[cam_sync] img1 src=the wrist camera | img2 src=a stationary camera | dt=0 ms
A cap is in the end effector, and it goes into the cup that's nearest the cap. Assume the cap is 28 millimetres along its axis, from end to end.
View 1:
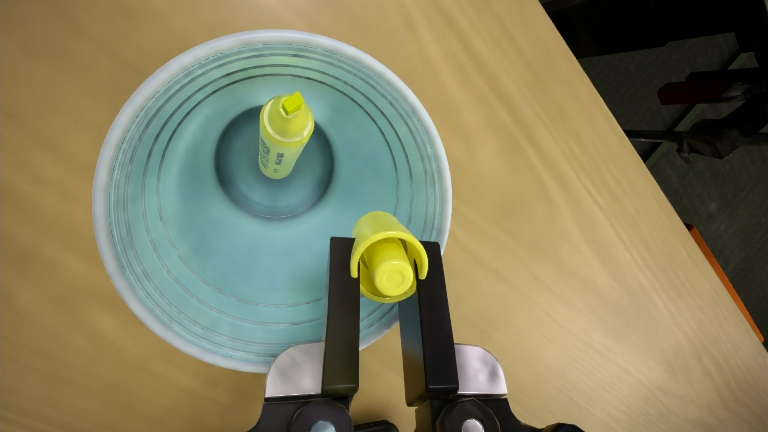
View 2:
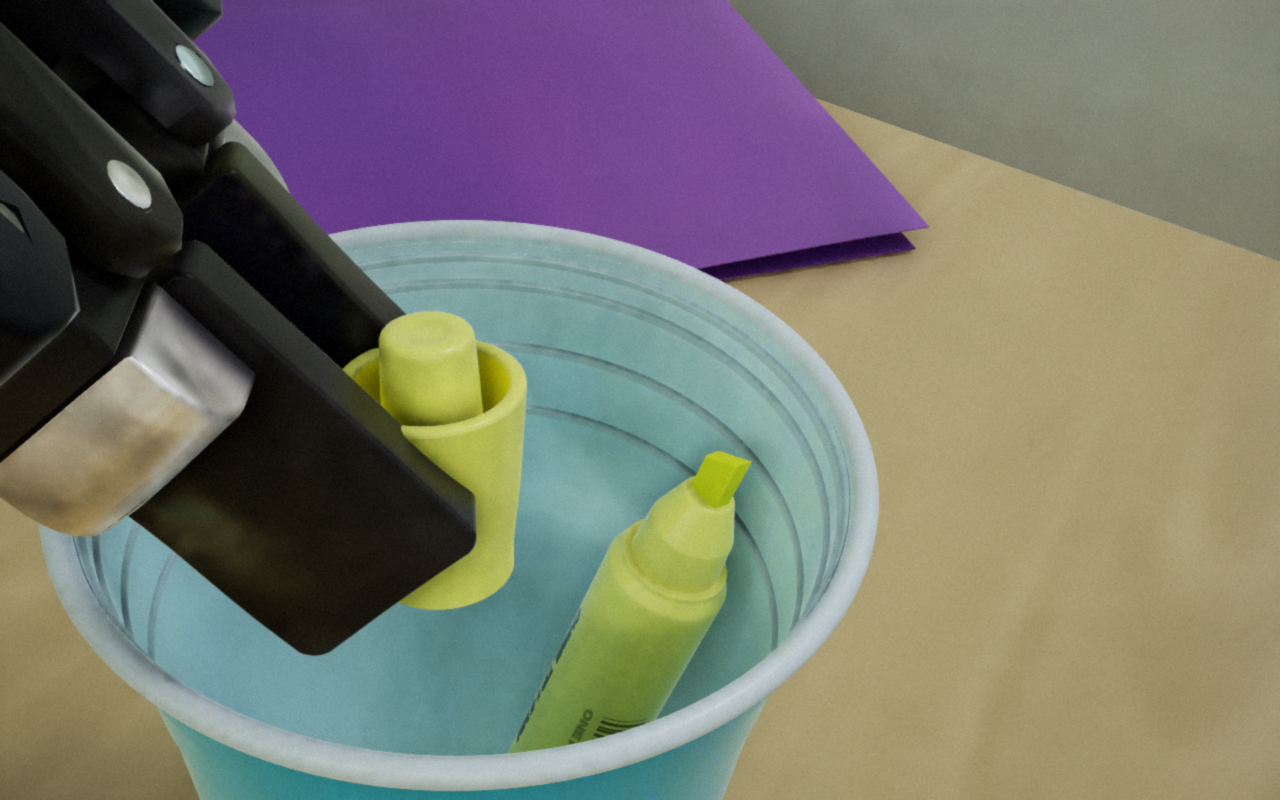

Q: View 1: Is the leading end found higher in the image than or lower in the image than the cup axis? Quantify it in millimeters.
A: Lower, 5.6 mm

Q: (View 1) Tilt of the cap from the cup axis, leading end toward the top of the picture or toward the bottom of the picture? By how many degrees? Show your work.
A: Leading end at (377, 235)
20 mm back along its center line: (388, 264)
If it were straight, that would be at (400, 260)
The difference has a component of 2.4 px toward the bottom of the picture
At about 3.85 px/mm, that's 2.4 / 3.85 = 0.6 mm
Its rear end leans asin(0.6 / 20) = 2° that way, so its leading end points toward the top of the picture
Answer: Up, 2°

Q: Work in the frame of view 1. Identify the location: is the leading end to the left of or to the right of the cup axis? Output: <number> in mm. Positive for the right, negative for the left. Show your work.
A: Leading end at (377, 235), cup at (295, 221)
Gap along the axis ≈ 2.4 mm
Pushed straight in, it lands at (375, 233)
Its miss has a component of 79.3 px to the right
Scale that way ≈ 3.49 px/mm
Offset = 79.3 / 3.49 = 22.7 mm
Answer: 22.7

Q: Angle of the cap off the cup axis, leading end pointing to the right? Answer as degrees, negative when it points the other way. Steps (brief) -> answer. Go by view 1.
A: Leading end at (377, 235)
20 mm back along its center line: (388, 264)
If it were straight, that would be at (400, 260)
The difference has a component of 12.0 px to the left
At about 3.95 px/mm, that's 12.0 / 3.95 = 3.0 mm
Its rear end leans asin(3.0 / 20) = 9° that way, so its leading end points to the right
Answer: 9

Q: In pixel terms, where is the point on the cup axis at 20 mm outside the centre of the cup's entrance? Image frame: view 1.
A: (302, 245)

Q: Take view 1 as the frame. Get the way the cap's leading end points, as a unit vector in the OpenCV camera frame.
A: [-0.15, -0.30, 0.94]

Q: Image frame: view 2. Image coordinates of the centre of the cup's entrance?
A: (473, 434)

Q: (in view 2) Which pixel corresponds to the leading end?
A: (443, 564)

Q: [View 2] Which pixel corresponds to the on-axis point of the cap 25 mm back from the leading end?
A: (428, 357)

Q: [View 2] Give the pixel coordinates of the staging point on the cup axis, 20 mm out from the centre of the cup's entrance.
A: (473, 297)

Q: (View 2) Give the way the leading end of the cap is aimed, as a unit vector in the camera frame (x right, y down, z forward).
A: [-0.02, 0.85, 0.52]

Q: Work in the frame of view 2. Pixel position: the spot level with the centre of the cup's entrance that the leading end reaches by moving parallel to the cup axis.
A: (443, 579)

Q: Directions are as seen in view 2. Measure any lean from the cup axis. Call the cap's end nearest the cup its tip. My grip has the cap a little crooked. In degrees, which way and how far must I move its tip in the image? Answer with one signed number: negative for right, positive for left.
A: 3°
